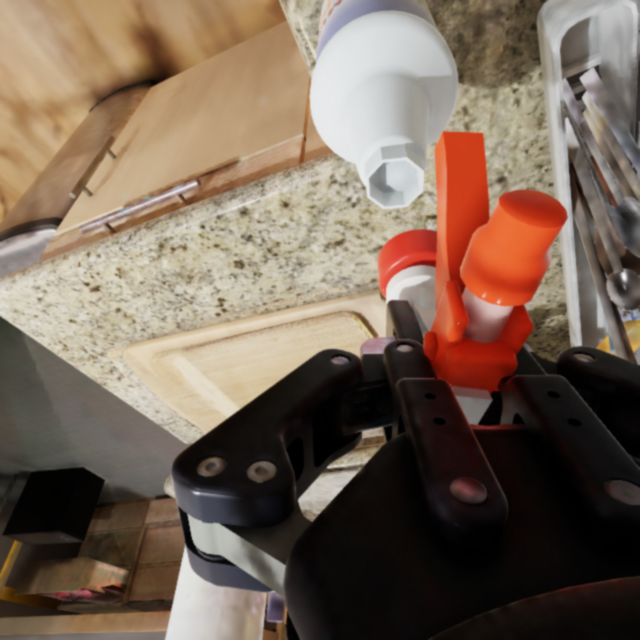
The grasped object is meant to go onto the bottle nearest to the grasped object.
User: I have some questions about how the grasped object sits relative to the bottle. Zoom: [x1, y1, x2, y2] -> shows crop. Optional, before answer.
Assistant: [230, 80, 600, 450]
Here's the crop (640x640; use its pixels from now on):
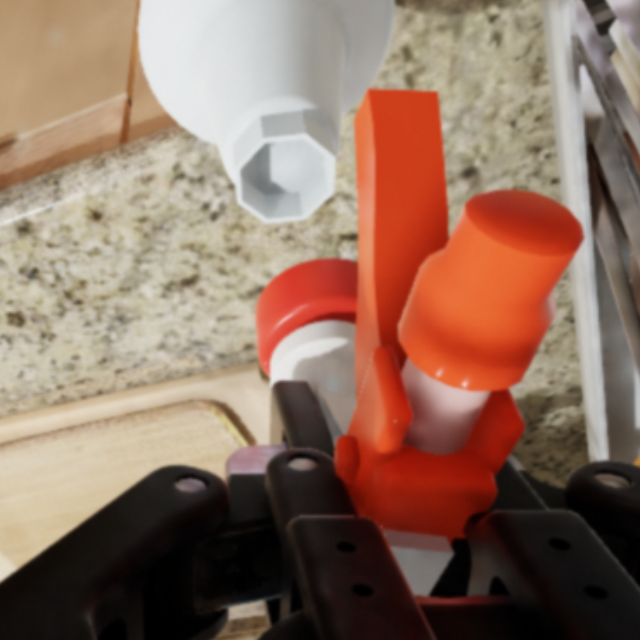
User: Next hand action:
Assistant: Shift the grasped object 4.0 mm to the left and 17.4 mm nearer to the camera. Then guide it straight on.
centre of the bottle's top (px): (285, 180)
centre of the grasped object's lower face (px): (321, 311)
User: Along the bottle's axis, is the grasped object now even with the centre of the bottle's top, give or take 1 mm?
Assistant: no
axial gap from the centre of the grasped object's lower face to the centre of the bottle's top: 33.1 mm
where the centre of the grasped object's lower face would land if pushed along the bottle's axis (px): (308, 231)
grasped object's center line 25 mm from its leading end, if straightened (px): (333, 385)
